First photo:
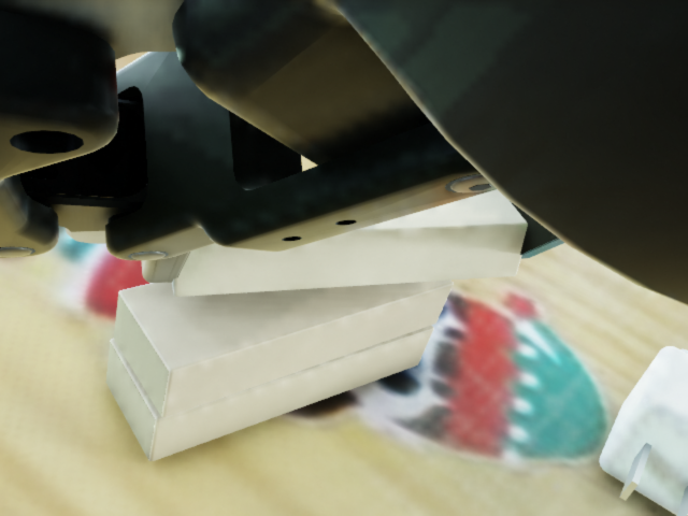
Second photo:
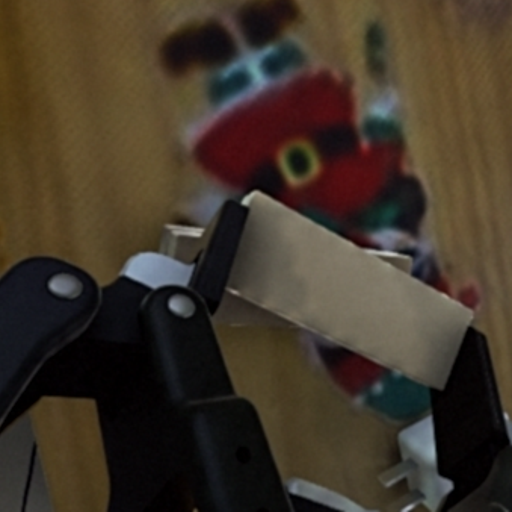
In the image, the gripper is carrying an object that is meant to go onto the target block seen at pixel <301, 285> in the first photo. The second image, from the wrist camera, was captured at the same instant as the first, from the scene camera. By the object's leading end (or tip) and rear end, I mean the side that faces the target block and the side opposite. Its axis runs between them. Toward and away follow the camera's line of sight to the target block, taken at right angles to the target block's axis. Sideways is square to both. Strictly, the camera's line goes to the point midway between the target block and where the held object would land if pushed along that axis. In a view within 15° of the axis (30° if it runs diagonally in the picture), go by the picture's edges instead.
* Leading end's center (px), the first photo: (340, 254)
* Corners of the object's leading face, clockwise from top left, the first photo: (163, 231), (473, 219), (517, 277), (173, 298)
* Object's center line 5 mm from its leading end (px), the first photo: (343, 235)
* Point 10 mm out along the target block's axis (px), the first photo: (311, 251)
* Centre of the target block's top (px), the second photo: (302, 286)
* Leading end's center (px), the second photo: (337, 294)
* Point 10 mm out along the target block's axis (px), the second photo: (314, 293)
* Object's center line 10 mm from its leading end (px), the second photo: (350, 295)
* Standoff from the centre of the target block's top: 7 mm
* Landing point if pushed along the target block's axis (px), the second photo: (328, 290)
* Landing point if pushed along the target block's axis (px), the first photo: (333, 278)
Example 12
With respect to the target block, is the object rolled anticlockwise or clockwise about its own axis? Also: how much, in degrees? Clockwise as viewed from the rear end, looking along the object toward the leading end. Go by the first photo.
21.7 deg clockwise
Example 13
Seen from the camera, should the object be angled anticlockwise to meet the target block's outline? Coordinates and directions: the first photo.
Yes
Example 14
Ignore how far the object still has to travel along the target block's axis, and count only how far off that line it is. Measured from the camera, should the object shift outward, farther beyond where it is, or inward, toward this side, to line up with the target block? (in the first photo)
Inward
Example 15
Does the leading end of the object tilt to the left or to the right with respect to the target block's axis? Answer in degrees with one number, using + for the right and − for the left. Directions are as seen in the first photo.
8.4
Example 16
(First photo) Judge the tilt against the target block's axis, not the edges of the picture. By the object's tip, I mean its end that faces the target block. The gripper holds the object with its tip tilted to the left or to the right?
The tip is tilted to the right.
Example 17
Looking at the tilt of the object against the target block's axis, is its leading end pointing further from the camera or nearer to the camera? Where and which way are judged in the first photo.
Nearer
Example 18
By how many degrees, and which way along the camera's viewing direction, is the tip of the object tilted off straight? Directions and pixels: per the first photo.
3.4° toward the camera
